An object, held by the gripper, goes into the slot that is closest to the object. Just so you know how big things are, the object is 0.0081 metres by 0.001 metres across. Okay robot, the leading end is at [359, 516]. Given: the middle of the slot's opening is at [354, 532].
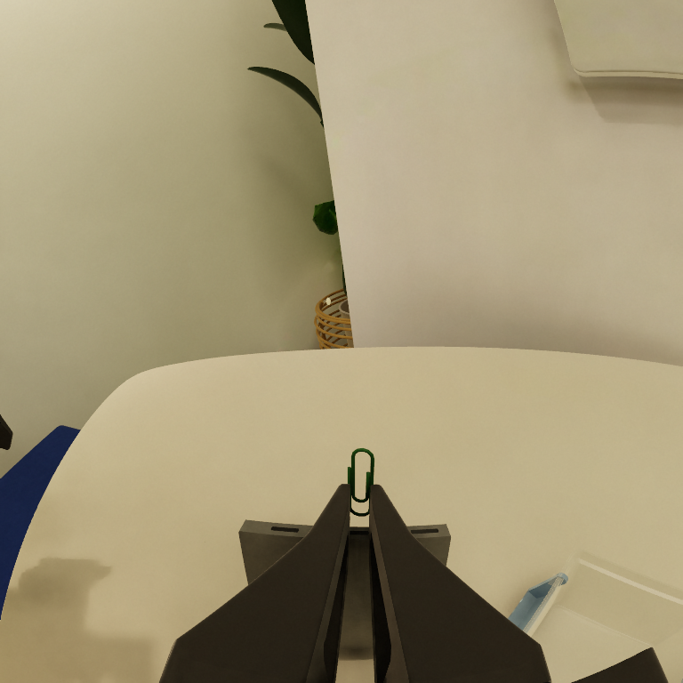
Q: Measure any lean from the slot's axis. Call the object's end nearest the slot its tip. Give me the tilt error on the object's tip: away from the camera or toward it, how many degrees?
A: Away from the camera, 15°
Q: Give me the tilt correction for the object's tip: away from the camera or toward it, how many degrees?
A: Toward the camera, 15°
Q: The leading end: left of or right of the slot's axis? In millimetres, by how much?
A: Right, 1.7 mm
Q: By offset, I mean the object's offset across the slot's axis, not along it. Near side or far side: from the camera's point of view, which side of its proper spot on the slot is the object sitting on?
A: Far side
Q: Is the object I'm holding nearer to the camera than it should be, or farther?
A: It's farther than it should be.
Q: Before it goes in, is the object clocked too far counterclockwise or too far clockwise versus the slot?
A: clockwise
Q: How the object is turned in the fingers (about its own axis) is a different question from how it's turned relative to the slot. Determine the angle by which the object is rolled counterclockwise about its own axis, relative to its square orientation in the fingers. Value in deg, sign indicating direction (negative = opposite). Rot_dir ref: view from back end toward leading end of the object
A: -11
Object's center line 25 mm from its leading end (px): [360, 459]
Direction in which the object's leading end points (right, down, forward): [0.02, 0.94, 0.33]
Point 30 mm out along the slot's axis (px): [354, 449]
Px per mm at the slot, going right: 3.1
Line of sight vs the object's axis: 42°
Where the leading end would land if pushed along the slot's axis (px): [359, 521]
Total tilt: 15°
